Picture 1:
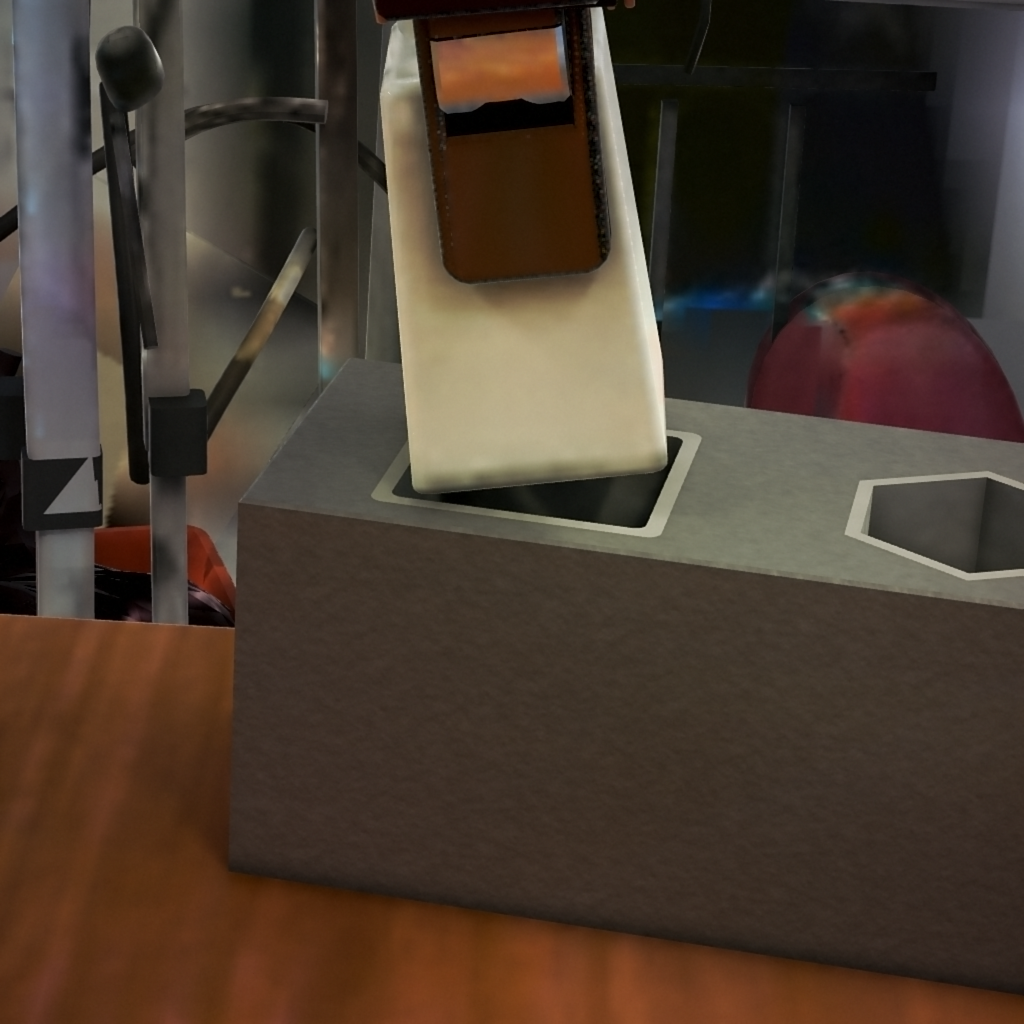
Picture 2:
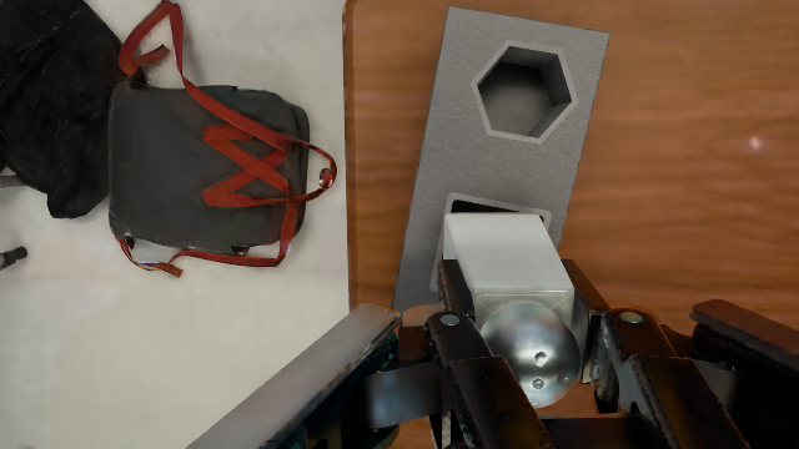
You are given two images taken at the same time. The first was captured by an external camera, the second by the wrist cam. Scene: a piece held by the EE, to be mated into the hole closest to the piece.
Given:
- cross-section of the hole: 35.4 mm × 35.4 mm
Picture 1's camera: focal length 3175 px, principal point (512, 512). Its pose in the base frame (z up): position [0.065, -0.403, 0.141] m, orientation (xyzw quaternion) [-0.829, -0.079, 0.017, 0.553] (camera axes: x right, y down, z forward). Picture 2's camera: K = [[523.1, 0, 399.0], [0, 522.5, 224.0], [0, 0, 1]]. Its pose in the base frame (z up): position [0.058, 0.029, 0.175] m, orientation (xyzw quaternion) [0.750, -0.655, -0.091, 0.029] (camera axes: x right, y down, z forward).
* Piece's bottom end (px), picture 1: (542, 430)
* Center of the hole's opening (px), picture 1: (541, 465)
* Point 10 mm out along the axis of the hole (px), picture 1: (545, 399)
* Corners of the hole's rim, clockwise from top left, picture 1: (446, 407), (684, 438), (644, 529), (389, 495)
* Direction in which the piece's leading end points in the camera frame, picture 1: [0.12, 0.88, 0.46]
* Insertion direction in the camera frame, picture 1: [-0.06, 0.92, 0.39]
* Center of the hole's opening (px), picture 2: (489, 251)
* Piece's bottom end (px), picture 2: (489, 255)
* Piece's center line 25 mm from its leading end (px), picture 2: (500, 284)
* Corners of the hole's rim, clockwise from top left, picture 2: (453, 198), (545, 216), (524, 303), (435, 285)
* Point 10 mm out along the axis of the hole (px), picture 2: (491, 257)
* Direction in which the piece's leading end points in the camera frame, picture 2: [0.01, -0.33, 0.94]
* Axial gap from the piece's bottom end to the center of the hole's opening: 5.2 mm
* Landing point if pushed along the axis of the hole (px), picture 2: (488, 252)
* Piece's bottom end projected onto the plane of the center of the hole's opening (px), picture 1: (540, 464)
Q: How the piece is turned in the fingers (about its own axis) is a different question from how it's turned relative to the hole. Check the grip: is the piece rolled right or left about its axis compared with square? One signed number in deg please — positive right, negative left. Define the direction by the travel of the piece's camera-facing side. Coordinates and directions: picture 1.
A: -0.9
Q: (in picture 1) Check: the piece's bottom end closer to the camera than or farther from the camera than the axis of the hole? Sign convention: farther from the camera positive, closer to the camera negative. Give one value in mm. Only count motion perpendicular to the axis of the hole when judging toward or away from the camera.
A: 0.4
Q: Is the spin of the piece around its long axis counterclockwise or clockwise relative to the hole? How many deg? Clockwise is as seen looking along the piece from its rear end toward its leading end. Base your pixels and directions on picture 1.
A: 10.3° counterclockwise
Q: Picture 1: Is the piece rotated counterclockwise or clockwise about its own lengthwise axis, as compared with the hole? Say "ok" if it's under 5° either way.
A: Counterclockwise
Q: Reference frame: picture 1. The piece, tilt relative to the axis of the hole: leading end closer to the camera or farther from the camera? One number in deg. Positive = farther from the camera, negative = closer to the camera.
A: 4.9
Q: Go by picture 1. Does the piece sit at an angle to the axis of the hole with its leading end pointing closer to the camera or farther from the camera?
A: Farther
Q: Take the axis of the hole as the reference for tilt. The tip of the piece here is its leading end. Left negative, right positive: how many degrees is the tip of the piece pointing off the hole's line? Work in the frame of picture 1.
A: 10.0°
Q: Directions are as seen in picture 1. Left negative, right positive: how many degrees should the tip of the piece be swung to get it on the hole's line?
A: -10.0°
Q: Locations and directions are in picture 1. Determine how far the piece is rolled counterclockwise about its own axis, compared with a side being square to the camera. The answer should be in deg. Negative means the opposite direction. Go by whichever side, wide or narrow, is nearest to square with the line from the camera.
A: -4.0
